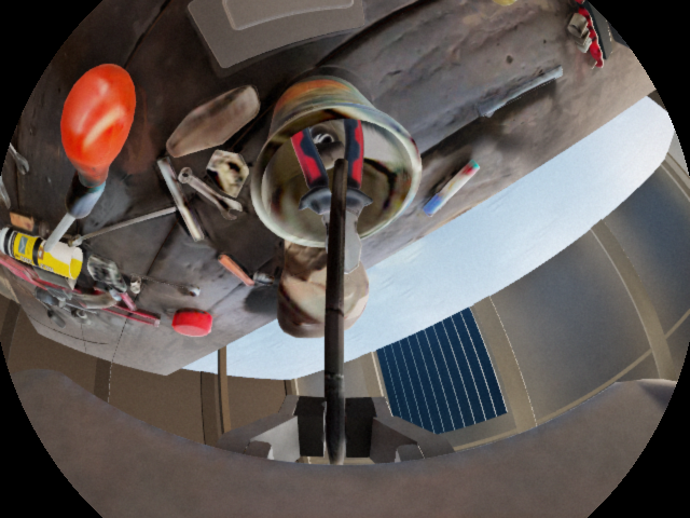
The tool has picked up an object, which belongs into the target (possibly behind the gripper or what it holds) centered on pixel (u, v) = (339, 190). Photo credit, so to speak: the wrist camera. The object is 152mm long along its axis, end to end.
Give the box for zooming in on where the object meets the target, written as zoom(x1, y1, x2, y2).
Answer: zoom(160, 0, 470, 310)
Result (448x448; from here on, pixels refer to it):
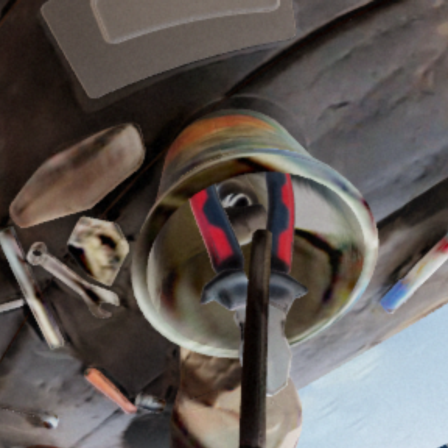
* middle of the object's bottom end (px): (262, 235)
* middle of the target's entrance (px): (259, 276)
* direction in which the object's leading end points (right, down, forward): [0.01, -0.92, 0.40]
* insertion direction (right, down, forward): [-0.19, -0.80, 0.57]
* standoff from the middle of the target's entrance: 4.0 mm
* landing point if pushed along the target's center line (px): (260, 230)

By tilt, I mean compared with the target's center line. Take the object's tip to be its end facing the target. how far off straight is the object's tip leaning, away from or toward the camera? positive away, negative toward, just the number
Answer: -10°

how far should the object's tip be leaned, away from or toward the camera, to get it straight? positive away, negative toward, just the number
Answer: +10°

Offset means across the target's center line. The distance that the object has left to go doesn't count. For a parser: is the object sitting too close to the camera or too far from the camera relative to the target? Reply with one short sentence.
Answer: It is too close to the camera.

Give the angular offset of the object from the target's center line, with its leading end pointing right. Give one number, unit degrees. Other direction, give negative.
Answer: 14

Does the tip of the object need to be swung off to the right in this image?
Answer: No.
